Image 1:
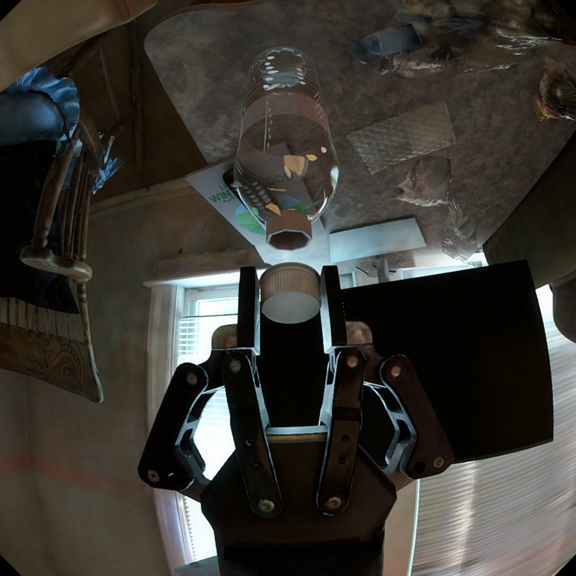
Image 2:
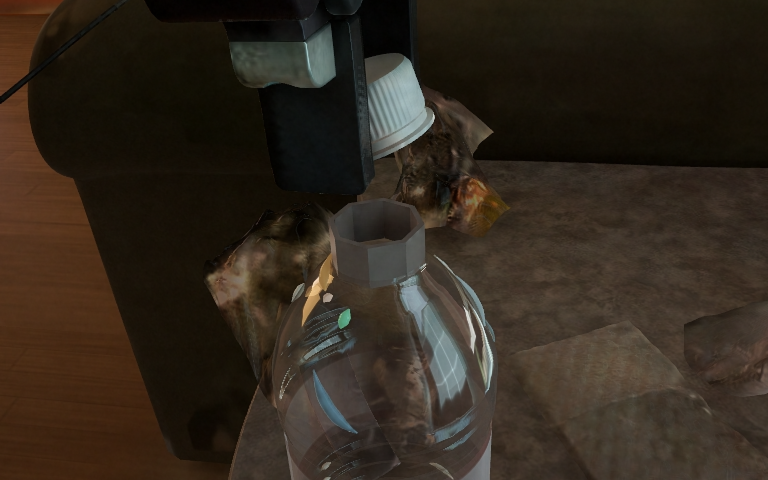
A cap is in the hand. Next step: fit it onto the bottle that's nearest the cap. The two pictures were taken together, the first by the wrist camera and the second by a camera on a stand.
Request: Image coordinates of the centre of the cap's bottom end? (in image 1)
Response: (289, 282)
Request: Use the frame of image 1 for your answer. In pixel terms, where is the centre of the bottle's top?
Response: (288, 241)
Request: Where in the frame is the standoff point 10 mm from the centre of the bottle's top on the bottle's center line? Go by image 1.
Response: (289, 258)
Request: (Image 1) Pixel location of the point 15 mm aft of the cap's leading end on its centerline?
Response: (291, 308)
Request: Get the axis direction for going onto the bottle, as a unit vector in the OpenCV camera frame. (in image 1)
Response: [-0.03, -0.95, 0.32]
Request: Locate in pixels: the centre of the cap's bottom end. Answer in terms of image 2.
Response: (373, 139)
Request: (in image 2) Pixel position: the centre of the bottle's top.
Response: (375, 221)
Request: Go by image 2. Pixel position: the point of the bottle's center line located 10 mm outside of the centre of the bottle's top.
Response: (373, 187)
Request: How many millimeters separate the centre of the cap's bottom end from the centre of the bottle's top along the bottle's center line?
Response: 23 mm
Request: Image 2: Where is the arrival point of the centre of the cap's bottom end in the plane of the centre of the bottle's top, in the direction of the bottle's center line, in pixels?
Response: (378, 222)
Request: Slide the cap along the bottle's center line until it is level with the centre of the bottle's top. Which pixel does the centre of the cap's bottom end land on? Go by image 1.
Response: (288, 241)
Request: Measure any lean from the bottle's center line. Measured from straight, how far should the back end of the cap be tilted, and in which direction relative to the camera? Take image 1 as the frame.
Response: 19°, away from the camera
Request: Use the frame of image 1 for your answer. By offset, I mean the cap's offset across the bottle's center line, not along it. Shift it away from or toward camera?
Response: Toward
